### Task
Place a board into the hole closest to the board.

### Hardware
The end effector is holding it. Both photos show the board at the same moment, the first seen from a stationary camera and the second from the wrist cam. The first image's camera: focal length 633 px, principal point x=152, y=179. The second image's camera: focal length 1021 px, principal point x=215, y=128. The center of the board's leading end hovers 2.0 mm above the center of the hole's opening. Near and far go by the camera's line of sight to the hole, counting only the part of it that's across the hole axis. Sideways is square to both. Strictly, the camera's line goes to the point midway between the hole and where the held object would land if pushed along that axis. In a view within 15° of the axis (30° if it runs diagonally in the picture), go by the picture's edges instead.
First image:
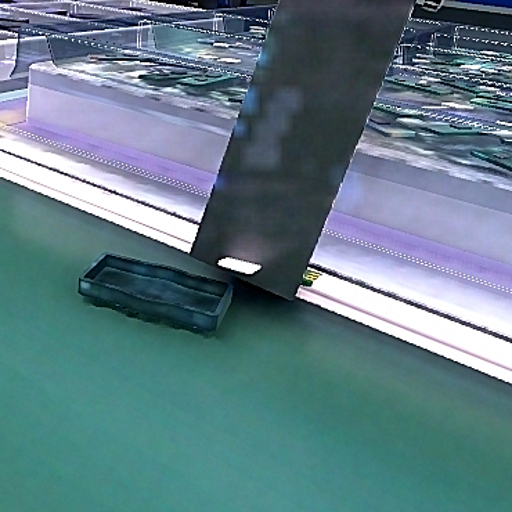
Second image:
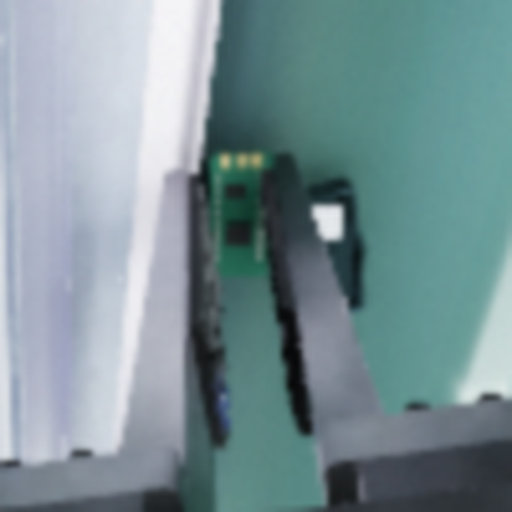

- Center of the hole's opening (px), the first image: x=156, y=281
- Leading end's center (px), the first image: x=257, y=266
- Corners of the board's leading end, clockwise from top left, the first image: x=195, y=253, x=212, y=247, x=322, y=278, x=310, y=288
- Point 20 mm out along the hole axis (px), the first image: x=164, y=201
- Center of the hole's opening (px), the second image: x=325, y=262
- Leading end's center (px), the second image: x=239, y=214
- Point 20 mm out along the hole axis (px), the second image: x=366, y=332
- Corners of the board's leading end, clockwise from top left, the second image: x=209, y=151, x=273, y=150, x=266, y=271, x=208, y=273
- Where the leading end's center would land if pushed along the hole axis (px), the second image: x=236, y=208
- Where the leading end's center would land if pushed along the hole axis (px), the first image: x=256, y=273
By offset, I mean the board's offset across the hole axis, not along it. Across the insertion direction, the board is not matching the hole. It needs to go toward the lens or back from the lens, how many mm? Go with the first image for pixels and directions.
Toward the lens, 11.0 mm.
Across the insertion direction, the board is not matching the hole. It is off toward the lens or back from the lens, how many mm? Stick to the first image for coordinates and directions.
Back from the lens, 11.0 mm.
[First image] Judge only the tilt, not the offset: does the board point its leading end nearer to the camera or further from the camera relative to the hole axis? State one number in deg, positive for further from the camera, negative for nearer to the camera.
-13.1
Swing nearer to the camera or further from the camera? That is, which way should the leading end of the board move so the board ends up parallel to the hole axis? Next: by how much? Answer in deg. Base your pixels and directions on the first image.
Further, 13.1°
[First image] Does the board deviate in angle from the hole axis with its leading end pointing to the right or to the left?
Left
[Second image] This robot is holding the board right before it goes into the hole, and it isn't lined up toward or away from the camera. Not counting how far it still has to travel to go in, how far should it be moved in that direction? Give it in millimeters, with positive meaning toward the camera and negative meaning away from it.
-23.4 mm
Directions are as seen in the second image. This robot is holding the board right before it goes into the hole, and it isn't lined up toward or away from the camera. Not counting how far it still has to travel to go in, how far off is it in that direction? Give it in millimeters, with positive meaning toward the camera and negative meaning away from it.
+23.4 mm
